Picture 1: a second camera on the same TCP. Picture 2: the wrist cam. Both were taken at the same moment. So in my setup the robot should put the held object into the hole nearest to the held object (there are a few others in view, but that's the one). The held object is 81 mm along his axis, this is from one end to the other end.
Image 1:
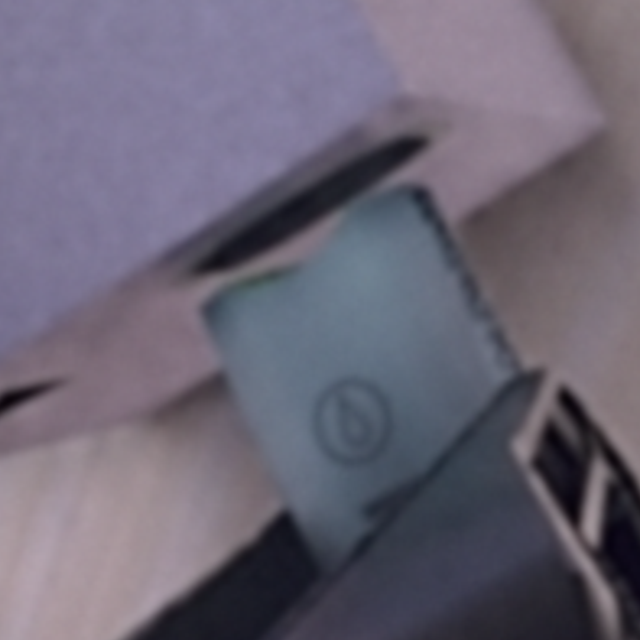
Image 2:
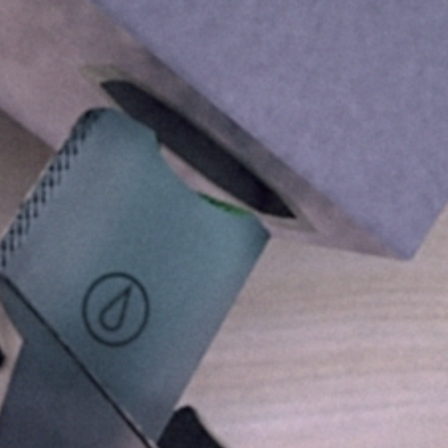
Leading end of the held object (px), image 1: (314, 249)
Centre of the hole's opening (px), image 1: (311, 207)
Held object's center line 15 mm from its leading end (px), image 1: (383, 393)
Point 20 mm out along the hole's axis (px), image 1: (412, 394)
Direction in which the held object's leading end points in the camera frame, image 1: [-0.44, -0.85, 0.28]
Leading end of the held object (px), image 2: (176, 175)
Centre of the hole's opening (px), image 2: (198, 151)
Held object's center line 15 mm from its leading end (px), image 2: (105, 293)
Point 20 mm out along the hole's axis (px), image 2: (98, 305)
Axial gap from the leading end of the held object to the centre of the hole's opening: 3.8 mm
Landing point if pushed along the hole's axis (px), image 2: (195, 145)
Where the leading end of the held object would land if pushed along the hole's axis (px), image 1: (295, 214)
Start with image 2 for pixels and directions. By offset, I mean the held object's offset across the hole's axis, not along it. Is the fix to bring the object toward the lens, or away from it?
Away from the lens, 1.6 mm.
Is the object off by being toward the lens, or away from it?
Toward the lens, 1.6 mm.
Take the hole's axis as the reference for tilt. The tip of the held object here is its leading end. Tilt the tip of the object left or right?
Right
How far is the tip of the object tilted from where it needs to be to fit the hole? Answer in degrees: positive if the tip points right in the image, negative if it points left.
-1.9°
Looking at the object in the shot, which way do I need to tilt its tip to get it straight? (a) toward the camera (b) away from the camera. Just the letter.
a
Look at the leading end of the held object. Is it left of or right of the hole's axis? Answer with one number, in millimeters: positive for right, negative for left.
-0.6
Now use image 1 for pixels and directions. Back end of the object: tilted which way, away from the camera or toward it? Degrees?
Toward the camera, 4.9°
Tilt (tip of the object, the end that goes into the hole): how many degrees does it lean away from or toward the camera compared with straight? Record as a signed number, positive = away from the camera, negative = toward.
4.9°
